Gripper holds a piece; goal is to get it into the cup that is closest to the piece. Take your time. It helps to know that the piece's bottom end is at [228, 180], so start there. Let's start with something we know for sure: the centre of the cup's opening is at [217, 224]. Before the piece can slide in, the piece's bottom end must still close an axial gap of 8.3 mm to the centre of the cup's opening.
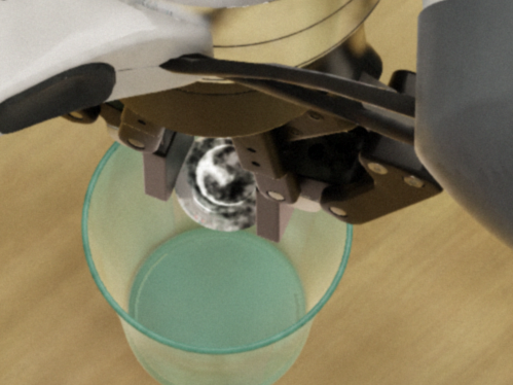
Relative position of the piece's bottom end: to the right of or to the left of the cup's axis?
right
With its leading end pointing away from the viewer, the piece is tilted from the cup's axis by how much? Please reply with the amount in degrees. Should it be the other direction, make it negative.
0
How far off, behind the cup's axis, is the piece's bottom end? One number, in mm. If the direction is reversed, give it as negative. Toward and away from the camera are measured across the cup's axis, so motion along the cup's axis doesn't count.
10.4
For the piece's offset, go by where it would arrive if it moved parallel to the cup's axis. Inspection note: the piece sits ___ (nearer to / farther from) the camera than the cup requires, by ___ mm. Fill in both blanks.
Farther from, 10.4 mm
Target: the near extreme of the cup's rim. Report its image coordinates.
[216, 348]
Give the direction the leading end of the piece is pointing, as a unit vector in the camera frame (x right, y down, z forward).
[0.01, 0.31, 0.95]
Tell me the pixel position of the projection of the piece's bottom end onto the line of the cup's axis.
[217, 214]
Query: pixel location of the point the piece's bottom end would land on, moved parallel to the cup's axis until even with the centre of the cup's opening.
[228, 190]
